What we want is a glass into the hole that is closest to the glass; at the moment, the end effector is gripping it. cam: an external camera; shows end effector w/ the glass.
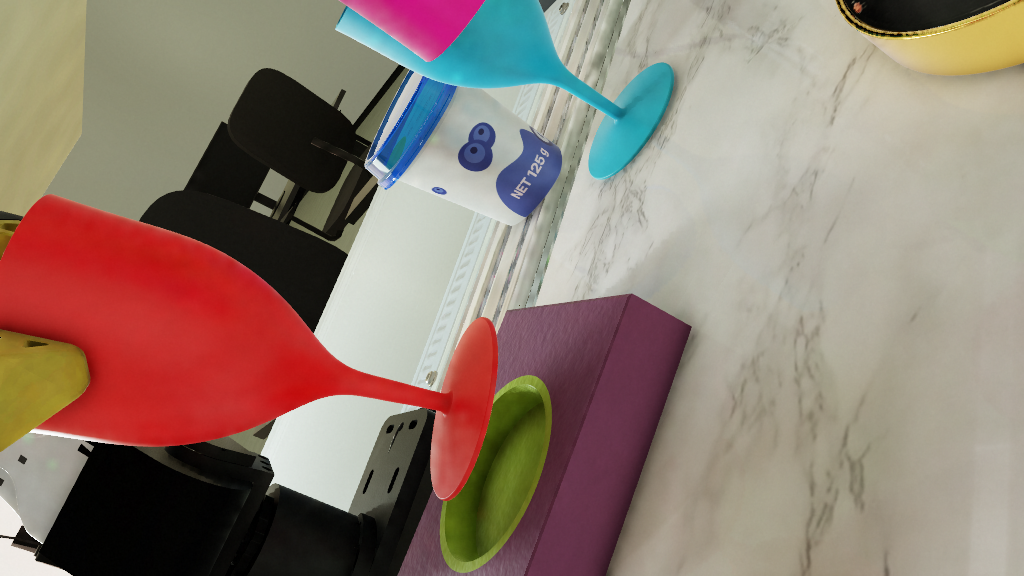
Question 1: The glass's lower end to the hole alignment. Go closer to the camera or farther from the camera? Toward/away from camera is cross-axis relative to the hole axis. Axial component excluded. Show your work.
Leading end at x=464, y=407, hole at x=492, y=469
Gap along the axis ≈ 25.3 mm
Pushed straight in, it lands at x=515, y=430
Its miss has a component of 6.0 px closer to the camera
Scale that way ≈ 0.98 px/mm
Offset = 6.0 / 0.98 = 6.1 mm
=> farther

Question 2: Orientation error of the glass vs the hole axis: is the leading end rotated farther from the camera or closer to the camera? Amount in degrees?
closer, 5 degrees

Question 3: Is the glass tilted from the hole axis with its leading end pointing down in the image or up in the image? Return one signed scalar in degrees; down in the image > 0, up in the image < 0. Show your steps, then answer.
Leading end at x=464, y=407
50 mm back along its center line: x=345, y=380
If it were straight, that would be at x=355, y=357
The difference has a component of 25.1 px down in the image
At about 2.59 px/mm, that's 25.1 / 2.59 = 9.7 mm
Its tail end leans asin(9.7 / 50) = 11° that way, so its leading end points up in the image
=> -11

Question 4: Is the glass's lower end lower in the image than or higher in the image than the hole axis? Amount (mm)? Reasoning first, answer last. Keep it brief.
Leading end at x=464, y=407, hole at x=492, y=469
Gap along the axis ≈ 25.3 mm
Pushed straight in, it lands at x=515, y=430
Its miss has a component of 45.1 px up in the image
Scale that way ≈ 2.4 px/mm
Offset = 45.1 / 2.4 = 18.8 mm
=> higher, 18.8 mm
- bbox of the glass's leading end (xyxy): [434, 318, 499, 501]
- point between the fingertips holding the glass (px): x=121, y=318
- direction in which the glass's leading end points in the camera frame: [0.92, 0.25, 0.29]
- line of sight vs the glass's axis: 74 degrees
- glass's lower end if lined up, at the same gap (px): x=441, y=447
